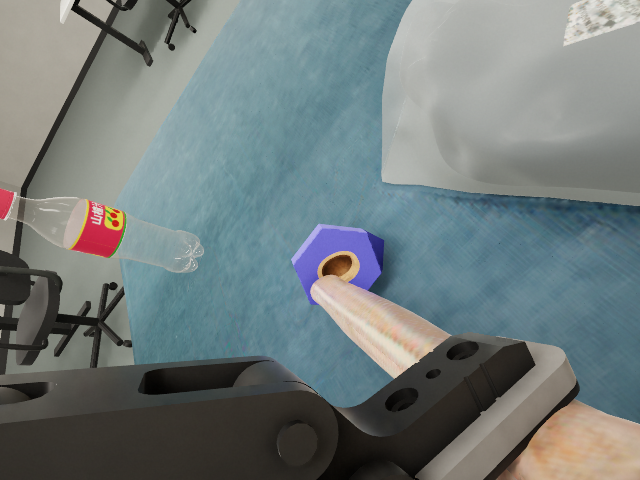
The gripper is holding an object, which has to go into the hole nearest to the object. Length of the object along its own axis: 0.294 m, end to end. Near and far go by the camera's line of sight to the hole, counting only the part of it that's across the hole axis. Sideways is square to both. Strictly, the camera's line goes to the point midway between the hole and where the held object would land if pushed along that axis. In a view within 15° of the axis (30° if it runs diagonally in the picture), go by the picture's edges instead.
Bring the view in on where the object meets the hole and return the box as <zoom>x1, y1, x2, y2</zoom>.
<zoom>250, 230, 430, 410</zoom>
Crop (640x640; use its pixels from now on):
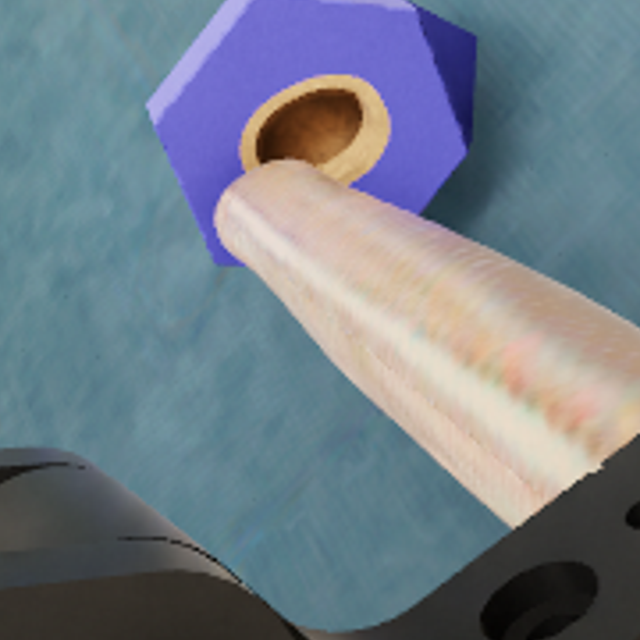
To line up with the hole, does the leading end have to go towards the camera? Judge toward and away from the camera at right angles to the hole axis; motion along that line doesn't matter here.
yes
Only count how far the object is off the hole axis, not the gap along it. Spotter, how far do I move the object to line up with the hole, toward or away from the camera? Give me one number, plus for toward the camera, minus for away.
+7.6 mm
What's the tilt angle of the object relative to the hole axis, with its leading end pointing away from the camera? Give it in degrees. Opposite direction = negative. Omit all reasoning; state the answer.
12
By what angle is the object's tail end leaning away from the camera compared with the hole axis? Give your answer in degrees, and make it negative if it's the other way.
-12
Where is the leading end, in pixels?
[272, 209]
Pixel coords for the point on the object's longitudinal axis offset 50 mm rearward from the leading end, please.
[318, 243]
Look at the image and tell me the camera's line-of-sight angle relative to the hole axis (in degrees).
22°
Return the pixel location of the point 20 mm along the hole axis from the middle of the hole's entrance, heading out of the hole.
[335, 167]
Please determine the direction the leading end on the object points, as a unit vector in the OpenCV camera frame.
[-0.16, 0.00, 0.99]
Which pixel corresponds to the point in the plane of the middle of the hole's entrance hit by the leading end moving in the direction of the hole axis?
[269, 203]
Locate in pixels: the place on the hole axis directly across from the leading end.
[319, 144]
